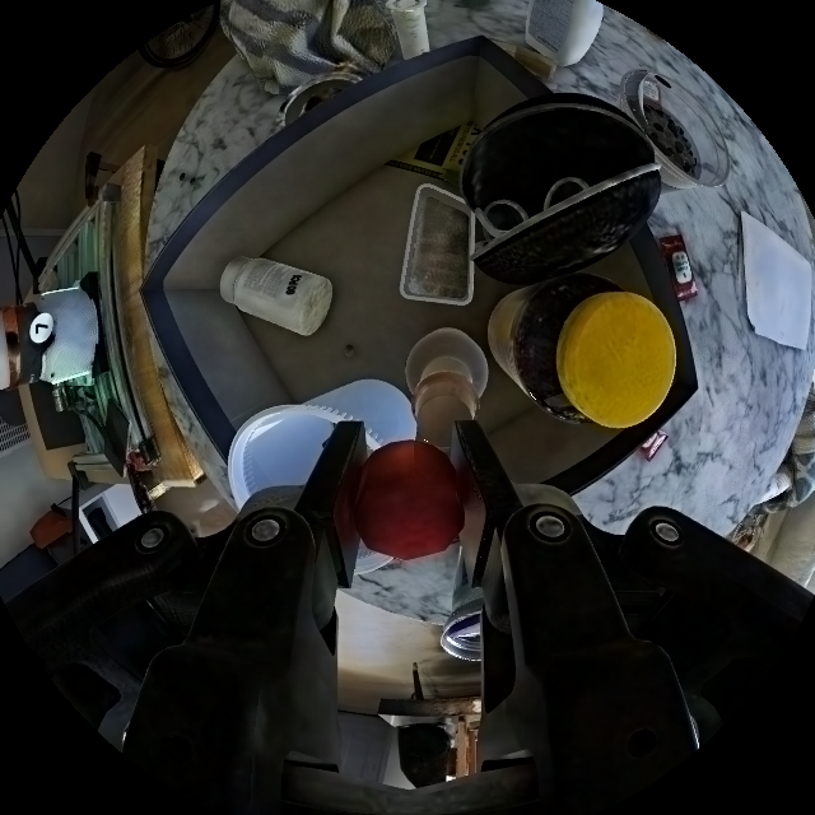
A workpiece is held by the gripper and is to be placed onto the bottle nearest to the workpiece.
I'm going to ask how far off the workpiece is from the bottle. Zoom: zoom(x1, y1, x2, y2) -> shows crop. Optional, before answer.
zoom(310, 330, 510, 530)
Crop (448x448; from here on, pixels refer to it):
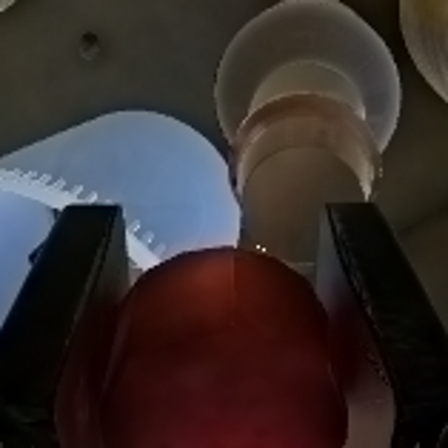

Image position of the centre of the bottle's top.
(302, 207)

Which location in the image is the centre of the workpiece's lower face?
(220, 344)

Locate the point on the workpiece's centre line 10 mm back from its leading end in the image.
(221, 403)

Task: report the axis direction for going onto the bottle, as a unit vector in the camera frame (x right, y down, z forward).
[0.13, -0.29, 0.95]

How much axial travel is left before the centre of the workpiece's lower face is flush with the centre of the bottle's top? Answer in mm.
28.3 mm

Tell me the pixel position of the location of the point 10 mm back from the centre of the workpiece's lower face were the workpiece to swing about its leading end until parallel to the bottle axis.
(207, 395)

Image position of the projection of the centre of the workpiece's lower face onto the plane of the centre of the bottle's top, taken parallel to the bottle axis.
(246, 246)

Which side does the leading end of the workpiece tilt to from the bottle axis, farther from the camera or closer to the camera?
closer

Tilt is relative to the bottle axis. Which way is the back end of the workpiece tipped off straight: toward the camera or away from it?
The back end is tipped away from the camera.

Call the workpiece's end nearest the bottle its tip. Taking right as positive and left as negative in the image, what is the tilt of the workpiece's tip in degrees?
-9°

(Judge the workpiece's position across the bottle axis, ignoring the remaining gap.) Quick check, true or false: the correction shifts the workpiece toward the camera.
True

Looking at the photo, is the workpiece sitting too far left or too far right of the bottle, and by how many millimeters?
Too far left, 7.1 mm

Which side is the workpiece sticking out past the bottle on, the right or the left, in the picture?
left
